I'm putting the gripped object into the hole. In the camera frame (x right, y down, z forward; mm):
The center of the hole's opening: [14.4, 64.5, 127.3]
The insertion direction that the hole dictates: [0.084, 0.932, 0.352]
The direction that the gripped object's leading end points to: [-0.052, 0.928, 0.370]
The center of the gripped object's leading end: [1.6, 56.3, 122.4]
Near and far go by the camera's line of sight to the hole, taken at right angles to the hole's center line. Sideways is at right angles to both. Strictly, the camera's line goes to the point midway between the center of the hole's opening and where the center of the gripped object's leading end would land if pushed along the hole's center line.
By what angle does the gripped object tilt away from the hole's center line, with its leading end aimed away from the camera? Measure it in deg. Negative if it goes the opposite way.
1
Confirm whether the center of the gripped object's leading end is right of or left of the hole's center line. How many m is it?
Left, 0.0120 m
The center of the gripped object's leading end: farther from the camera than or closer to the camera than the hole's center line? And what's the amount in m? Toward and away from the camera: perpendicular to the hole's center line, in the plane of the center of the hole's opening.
Closer, 0.0017 m
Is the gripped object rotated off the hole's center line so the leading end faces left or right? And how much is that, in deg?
Left, 8°
